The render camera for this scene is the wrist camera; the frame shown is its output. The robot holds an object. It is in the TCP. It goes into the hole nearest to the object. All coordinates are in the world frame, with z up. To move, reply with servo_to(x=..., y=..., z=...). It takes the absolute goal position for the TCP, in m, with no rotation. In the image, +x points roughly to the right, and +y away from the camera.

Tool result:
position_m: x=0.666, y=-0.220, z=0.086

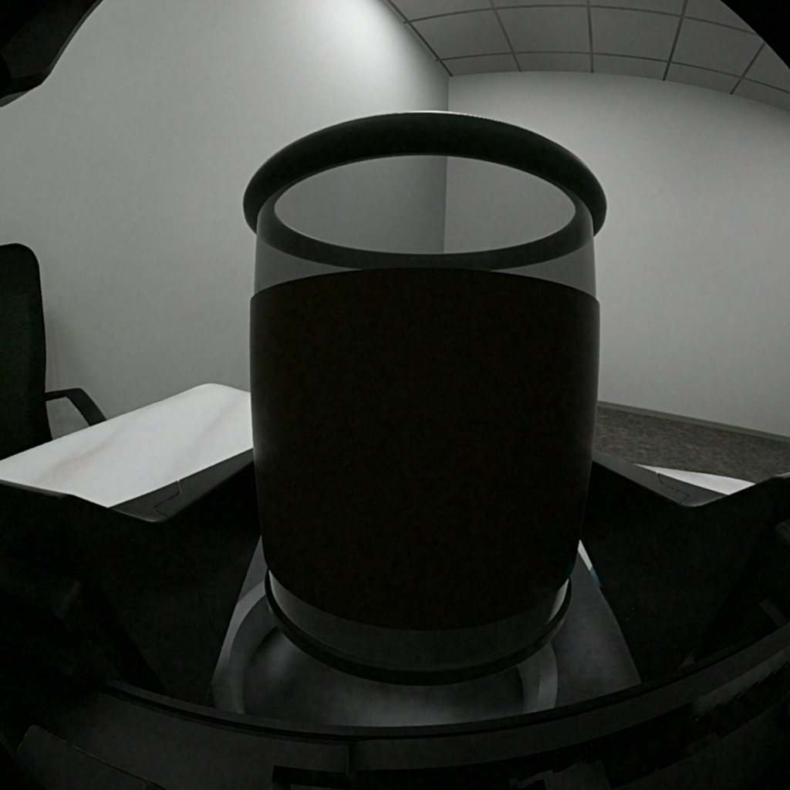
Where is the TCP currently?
x=0.666, y=-0.220, z=0.086
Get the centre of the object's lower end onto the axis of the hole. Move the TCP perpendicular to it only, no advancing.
servo_to(x=0.656, y=-0.234, z=0.086)
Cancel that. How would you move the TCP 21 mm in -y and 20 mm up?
servo_to(x=0.666, y=-0.241, z=0.106)
